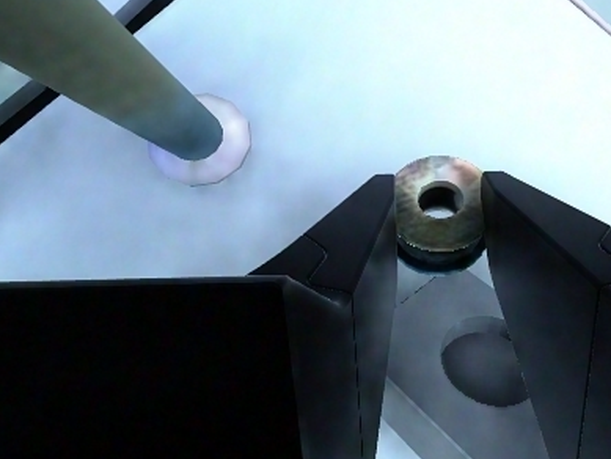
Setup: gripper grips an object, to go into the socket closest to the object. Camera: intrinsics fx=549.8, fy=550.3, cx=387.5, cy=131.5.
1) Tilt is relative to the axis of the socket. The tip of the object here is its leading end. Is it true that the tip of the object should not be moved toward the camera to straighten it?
No
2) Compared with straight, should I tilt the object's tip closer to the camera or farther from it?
Closer to the camera.
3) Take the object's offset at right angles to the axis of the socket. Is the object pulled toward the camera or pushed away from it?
pushed
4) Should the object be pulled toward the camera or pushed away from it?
pulled
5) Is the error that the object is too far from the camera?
Yes
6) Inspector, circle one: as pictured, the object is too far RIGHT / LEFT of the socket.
Left
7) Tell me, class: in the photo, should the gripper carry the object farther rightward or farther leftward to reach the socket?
It should carry it farther rightward.
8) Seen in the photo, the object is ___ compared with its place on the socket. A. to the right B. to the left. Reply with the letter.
B
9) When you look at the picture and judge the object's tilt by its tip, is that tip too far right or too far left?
The tip is too far right.
